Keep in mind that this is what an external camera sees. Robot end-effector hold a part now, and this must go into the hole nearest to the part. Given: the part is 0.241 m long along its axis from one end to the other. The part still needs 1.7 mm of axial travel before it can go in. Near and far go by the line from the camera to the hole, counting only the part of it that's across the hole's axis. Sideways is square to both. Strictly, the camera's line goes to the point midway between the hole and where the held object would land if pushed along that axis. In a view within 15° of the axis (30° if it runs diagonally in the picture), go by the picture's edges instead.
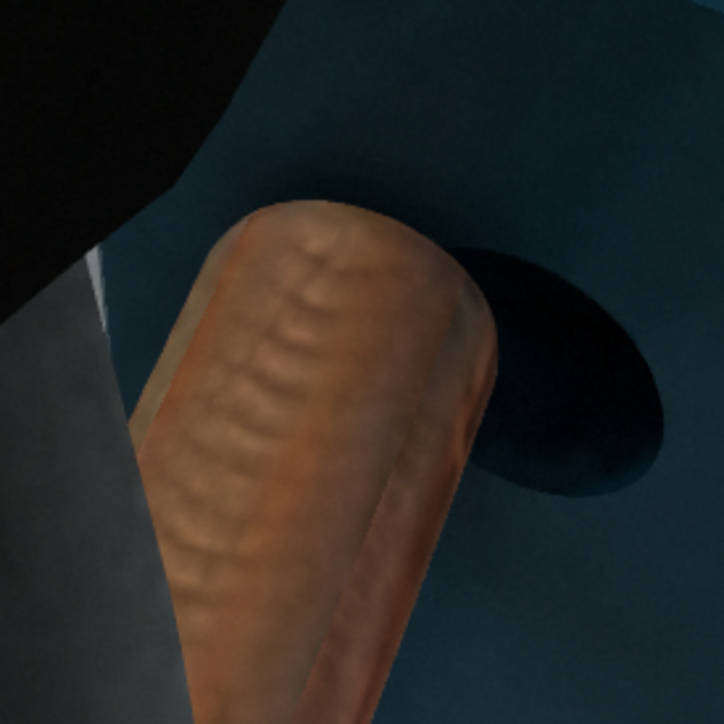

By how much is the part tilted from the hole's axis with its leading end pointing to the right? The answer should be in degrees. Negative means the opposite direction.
-10
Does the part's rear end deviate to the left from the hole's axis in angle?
no
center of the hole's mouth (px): (517, 376)
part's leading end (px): (358, 304)
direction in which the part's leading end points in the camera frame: [0.28, -0.80, 0.54]
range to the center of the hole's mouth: 24.1 cm
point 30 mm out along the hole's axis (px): (349, 624)
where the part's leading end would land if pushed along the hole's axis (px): (367, 292)
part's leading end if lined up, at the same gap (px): (508, 390)
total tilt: 10°
